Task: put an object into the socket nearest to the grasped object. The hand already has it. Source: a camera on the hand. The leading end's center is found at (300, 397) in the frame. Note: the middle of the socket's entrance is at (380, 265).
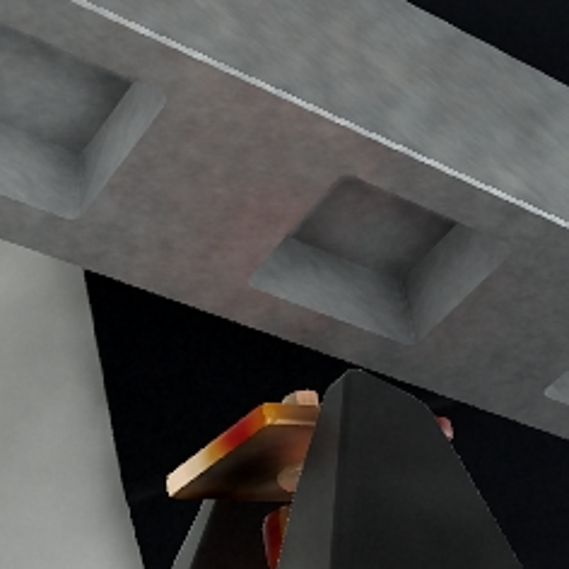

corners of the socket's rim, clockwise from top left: (343, 171), (517, 247), (413, 347), (243, 284)
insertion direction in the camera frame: [-0.11, -0.63, 0.77]
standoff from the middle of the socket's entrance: 17.2 mm
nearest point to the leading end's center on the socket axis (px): (402, 381)
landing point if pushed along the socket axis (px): (287, 280)

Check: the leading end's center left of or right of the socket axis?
left

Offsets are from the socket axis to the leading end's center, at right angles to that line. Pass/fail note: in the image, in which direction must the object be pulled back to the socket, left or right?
Right

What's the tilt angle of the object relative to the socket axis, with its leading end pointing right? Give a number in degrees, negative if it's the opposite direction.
-4

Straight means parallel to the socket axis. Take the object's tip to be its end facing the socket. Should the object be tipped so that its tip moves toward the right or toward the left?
Its tip should move toward the right.

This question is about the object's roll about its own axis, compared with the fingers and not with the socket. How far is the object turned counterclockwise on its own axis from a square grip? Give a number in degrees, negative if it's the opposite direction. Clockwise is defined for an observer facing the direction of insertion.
1

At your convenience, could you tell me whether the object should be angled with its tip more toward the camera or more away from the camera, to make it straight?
Away

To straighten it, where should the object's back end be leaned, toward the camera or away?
It should be leaned toward the camera.
